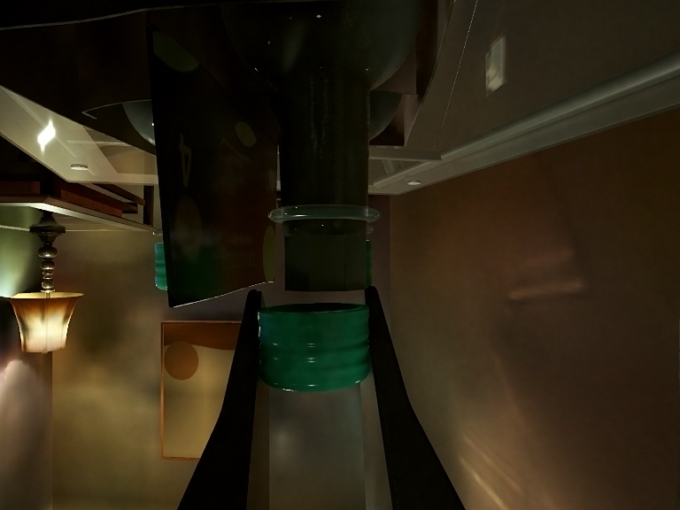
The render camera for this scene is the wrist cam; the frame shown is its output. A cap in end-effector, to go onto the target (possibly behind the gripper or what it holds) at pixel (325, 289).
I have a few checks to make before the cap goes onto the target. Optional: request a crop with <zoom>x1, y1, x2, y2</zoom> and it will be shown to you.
<zoom>240, 210, 450, 420</zoom>
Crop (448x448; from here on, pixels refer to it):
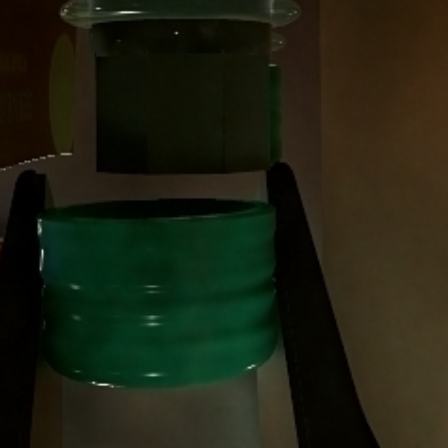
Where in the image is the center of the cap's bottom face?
(157, 207)
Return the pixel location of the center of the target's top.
(181, 169)
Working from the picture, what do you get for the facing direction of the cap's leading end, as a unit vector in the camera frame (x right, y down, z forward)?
[-0.03, -1.00, 0.02]
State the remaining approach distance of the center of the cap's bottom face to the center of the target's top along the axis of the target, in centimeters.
0.4 cm
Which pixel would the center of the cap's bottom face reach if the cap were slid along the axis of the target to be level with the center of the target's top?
(156, 171)
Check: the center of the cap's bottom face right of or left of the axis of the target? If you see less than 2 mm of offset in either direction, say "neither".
Left
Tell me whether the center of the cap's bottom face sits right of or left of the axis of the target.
Left
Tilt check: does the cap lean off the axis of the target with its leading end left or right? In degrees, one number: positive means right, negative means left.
-1
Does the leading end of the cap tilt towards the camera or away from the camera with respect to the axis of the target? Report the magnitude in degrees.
0°
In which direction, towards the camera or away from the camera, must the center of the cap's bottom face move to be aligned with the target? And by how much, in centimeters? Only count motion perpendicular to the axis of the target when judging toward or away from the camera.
Unclear from this view: somewhere between 0.0 cm and 1.5 cm away. I'd look again from closer, or from another side.
